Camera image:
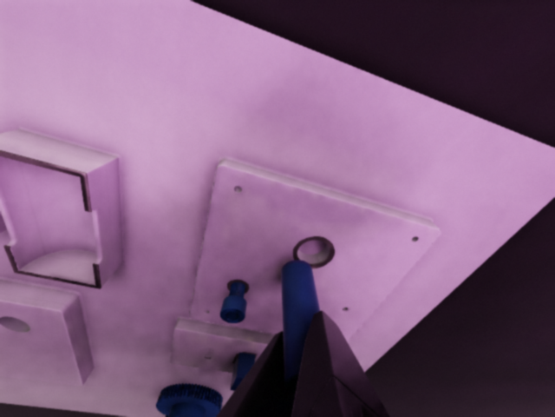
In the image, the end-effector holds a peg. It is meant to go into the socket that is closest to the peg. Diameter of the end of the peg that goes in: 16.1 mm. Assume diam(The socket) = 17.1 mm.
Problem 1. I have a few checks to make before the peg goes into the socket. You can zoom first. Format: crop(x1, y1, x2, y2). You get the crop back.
crop(190, 220, 360, 390)
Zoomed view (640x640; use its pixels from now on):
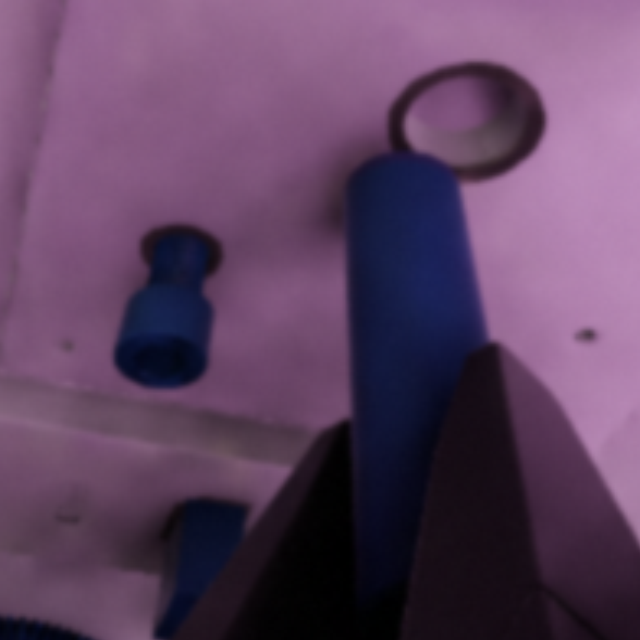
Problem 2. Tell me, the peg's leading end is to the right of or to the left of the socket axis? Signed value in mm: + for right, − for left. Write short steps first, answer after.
Leading end at [401, 191], socket at [465, 125]
Gap along the axis ≈ 5.5 mm
Pushed straight in, it lands at [398, 162]
Its miss has a component of 72.1 px left
Scale that way ≈ 7.15 px/mm
Offset = 72.1 / 7.15 = 10.1 mm
Answer: -10.1
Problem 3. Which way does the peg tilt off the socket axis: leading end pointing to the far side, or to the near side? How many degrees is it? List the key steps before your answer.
If it were straight, the peg would be seen about 47° from end-on
It's seen about 47° from end-on
Its back end leans 47 - 47 = 0°
Answer: 0°
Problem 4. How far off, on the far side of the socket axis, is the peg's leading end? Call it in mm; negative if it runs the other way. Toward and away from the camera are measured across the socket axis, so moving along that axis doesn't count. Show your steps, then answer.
Leading end at [401, 191], socket at [465, 125]
Gap along the axis ≈ 5.5 mm
Pushed straight in, it lands at [398, 162]
Its miss has a component of 28.5 px to the far side
Scale that way ≈ 5.28 px/mm
Offset = 28.5 / 5.28 = 5.4 mm
Answer: 5.4
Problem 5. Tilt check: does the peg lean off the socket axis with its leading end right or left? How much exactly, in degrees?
Left, 1°
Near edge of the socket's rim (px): [460, 77]
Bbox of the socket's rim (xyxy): [404, 77, 528, 170]
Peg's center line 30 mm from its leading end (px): [424, 404]
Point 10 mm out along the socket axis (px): [476, 178]
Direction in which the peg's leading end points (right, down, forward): [-0.01, -0.51, 0.86]
